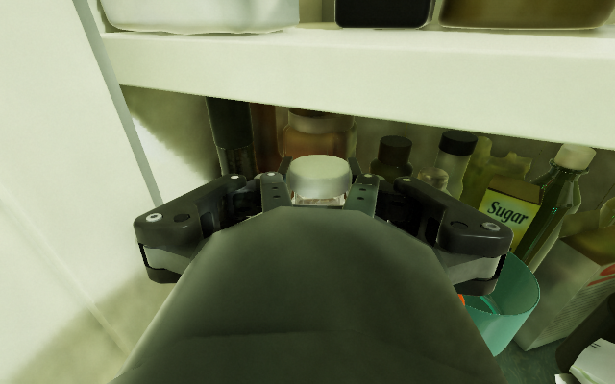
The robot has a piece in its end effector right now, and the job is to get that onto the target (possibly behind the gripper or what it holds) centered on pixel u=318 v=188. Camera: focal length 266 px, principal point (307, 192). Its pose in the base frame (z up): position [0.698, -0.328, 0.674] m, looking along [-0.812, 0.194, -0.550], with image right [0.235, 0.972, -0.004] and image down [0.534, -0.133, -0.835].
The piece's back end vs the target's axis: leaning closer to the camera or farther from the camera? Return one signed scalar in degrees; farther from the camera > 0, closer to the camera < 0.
4.5
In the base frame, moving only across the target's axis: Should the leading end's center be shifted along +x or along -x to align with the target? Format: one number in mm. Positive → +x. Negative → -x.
0
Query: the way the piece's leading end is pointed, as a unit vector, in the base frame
[0.07, -0.03, -1.00]
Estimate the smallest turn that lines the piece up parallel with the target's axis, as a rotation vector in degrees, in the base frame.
[2, 4, 0]
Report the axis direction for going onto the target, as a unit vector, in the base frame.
[0.00, 0.00, -1.00]
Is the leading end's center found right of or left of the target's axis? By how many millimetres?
0 mm
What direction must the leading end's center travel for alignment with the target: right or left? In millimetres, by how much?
0 mm
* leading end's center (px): (319, 184)
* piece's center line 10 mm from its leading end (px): (319, 170)
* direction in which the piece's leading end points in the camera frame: [0.00, 0.88, 0.48]
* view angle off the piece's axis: 62.9°
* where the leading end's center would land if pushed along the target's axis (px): (319, 189)
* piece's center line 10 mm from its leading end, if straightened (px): (319, 171)
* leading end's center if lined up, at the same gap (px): (319, 183)
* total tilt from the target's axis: 4.5°
